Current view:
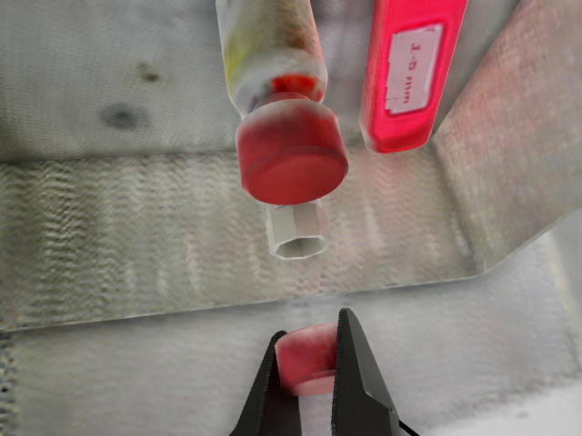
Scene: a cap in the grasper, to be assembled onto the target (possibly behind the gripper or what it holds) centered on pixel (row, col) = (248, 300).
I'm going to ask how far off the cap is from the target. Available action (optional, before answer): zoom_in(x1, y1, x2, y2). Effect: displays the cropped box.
zoom_in(160, 186, 410, 436)
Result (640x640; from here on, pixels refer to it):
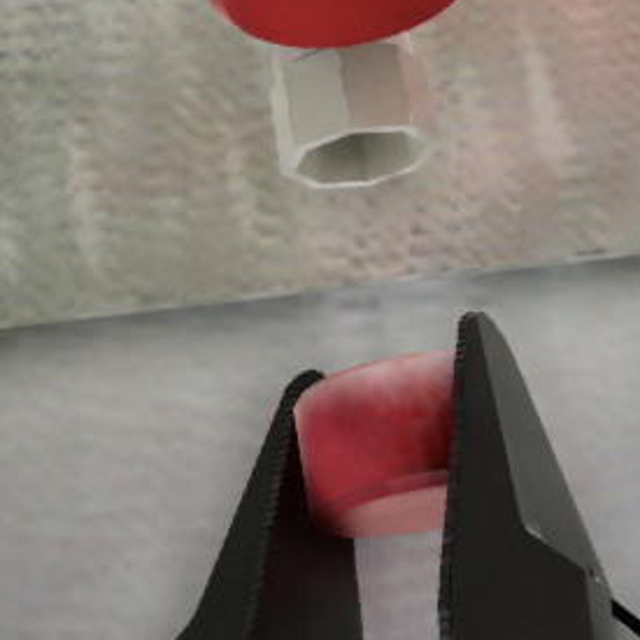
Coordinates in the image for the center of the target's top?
(360, 158)
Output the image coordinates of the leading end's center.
(398, 387)
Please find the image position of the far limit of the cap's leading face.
(404, 416)
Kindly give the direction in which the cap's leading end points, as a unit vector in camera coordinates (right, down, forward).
[-0.16, -0.85, 0.51]
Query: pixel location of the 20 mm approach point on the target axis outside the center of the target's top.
(391, 334)
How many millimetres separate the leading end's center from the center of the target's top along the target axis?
24 mm
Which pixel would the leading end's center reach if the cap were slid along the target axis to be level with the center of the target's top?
(362, 180)
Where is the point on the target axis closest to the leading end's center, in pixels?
(398, 374)
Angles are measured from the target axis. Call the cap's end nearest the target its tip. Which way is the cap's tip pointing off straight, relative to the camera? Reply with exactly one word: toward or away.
away
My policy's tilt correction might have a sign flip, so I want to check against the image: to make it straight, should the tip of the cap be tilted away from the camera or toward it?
The tip should be tilted toward the camera.
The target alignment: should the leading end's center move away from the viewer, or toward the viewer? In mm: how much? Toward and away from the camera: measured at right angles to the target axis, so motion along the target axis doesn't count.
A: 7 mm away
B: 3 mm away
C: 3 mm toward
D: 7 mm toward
D
